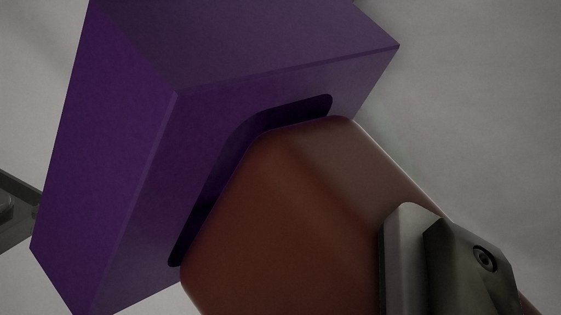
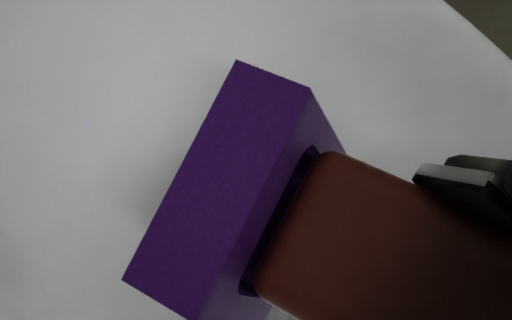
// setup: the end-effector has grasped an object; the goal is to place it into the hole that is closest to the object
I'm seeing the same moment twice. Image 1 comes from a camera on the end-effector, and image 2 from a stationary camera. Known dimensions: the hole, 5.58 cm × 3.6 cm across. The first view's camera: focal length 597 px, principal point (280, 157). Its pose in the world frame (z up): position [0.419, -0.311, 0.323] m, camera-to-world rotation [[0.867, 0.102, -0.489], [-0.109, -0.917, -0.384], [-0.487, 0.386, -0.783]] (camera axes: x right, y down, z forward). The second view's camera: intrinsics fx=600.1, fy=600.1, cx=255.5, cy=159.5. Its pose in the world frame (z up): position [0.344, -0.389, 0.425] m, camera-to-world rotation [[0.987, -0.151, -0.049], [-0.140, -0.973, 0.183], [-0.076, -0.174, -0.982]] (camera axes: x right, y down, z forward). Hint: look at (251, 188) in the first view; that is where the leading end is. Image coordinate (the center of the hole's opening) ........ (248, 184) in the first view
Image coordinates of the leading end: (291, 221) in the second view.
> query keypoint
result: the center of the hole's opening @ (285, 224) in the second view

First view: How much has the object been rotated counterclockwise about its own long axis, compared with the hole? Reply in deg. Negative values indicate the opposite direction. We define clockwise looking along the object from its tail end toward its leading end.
-3

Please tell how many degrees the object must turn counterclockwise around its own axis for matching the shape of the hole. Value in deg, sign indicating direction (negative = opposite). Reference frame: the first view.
3

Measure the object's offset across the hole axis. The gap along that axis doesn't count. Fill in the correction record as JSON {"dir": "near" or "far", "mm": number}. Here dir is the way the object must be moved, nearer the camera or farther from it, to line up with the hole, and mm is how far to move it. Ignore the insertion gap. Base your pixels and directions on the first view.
{"dir": "far", "mm": 2.3}

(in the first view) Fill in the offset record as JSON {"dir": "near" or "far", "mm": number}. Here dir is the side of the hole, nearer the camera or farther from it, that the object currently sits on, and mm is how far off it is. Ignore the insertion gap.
{"dir": "near", "mm": 2.3}

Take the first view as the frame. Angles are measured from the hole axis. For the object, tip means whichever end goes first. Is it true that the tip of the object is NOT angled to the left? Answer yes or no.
yes

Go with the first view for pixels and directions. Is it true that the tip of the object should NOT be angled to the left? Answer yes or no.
no
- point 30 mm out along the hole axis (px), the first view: (328, 275)
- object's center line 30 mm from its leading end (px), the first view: (330, 284)
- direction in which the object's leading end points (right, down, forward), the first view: [-0.61, -0.70, 0.36]
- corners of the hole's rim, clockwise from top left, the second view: (309, 138), (328, 166), (263, 298), (232, 293)
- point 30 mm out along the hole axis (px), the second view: (363, 262)
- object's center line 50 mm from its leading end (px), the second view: (427, 290)
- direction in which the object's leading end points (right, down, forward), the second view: [-0.83, -0.39, 0.40]
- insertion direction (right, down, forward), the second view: [-0.85, -0.38, 0.37]
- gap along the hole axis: 2.2 mm
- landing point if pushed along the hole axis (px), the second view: (285, 219)
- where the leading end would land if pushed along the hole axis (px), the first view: (246, 182)
